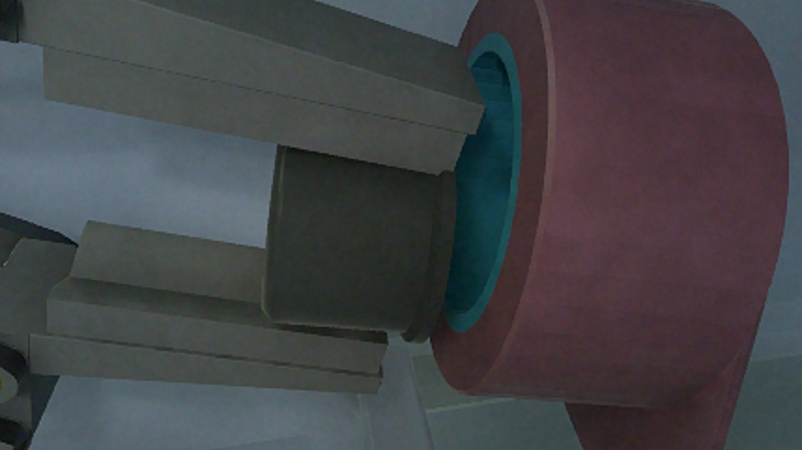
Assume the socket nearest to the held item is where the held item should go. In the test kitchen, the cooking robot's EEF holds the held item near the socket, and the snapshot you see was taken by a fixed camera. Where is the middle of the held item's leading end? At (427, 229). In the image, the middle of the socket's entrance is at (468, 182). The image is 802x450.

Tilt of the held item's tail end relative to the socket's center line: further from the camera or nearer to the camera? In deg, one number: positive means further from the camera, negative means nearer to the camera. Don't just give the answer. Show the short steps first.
If it were straight, the held item would be seen about 78° from end-on
It's seen about 78° from end-on
Its tail end leans 78 - 78 = 0°
Final answer: 0

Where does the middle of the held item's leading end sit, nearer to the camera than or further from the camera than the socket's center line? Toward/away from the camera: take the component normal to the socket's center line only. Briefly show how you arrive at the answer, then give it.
Leading end at (427, 229), socket at (468, 182)
Gap along the axis ≈ 4.7 mm
Pushed straight in, it lands at (454, 232)
Its miss has a component of 8.4 px further from the camera
Scale that way ≈ 1.54 px/mm
Offset = 8.4 / 1.54 = 5.5 mm
Final answer: further
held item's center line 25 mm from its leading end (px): (278, 214)
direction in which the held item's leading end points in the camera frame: [0.99, 0.10, 0.13]
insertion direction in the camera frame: [0.98, 0.11, 0.14]
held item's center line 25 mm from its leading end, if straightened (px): (278, 213)
